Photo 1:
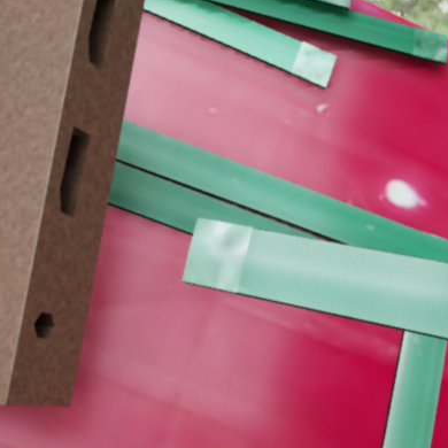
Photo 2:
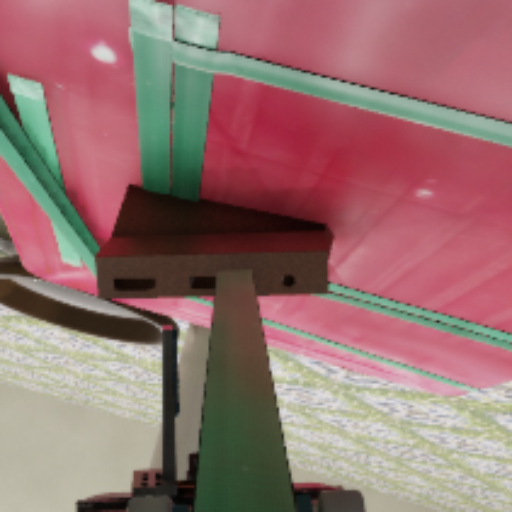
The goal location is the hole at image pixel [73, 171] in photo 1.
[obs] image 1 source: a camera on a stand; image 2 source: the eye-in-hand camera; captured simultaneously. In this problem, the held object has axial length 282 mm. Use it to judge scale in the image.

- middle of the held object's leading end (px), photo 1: [190, 249]
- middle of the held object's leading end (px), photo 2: [234, 271]
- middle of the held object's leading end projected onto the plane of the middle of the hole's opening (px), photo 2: [238, 254]
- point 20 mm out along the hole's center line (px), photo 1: [142, 172]
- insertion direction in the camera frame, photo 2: [0.09, -0.24, 0.97]

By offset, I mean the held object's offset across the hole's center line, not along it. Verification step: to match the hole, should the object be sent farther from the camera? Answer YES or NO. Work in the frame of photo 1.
NO

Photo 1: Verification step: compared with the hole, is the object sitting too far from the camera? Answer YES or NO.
YES

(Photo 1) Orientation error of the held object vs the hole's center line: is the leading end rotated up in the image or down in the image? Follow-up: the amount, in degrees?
up, 7 degrees

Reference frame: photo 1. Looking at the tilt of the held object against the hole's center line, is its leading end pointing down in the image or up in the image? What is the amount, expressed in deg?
up, 7 degrees

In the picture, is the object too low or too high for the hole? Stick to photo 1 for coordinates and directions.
It's too low in the picture.

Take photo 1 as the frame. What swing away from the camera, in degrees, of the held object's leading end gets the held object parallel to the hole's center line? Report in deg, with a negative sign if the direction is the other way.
+7

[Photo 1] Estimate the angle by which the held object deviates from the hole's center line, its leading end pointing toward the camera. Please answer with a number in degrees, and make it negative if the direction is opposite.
+7
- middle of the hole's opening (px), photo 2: [211, 282]
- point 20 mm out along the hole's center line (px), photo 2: [206, 296]
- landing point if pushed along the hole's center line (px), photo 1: [98, 242]
